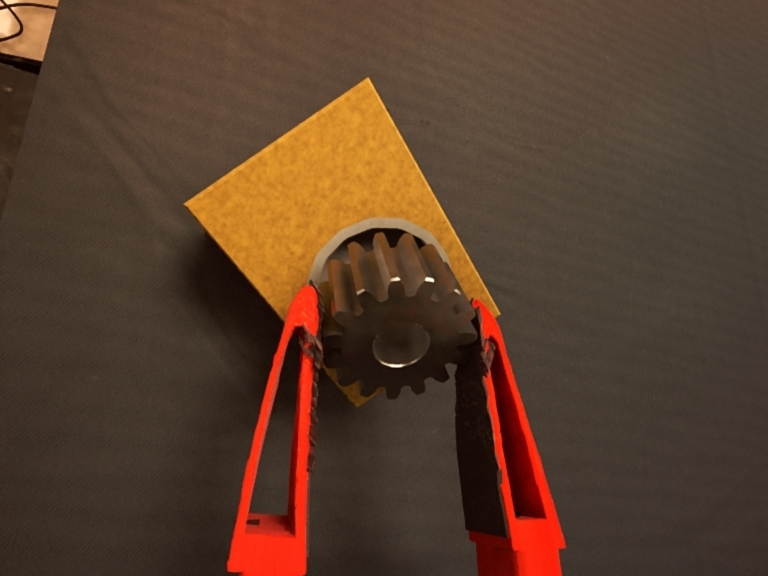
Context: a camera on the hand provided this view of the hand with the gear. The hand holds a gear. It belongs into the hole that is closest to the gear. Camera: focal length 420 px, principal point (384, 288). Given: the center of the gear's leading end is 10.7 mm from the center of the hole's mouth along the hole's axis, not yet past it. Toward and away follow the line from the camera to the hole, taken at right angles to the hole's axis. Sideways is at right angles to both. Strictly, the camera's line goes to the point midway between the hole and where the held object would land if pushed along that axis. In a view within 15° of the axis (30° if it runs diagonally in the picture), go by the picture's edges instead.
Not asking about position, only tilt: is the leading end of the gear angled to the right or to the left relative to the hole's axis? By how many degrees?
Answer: 7 degrees right
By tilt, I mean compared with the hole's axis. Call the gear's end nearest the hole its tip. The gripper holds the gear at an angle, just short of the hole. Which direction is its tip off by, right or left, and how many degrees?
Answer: Right, 7 degrees
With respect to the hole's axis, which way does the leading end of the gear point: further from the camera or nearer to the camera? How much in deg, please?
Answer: 11 degrees nearer
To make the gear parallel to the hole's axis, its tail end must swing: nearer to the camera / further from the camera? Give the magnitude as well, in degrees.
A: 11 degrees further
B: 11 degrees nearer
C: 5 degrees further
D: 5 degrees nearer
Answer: B
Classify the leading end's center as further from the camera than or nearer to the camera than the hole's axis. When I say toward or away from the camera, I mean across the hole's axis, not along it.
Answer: Nearer
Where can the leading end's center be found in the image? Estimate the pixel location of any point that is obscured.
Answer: (385, 291)
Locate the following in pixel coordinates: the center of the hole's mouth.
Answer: (381, 290)
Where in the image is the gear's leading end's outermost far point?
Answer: (410, 336)
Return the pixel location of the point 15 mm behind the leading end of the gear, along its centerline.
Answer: (394, 320)
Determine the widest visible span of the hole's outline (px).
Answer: 129
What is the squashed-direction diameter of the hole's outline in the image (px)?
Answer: 117
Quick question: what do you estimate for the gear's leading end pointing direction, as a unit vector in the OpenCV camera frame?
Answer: [-0.16, -0.55, 0.82]
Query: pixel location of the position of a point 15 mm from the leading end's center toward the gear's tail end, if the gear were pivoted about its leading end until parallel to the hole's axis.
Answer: (396, 311)
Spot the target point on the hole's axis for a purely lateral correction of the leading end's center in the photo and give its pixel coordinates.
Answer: (388, 302)
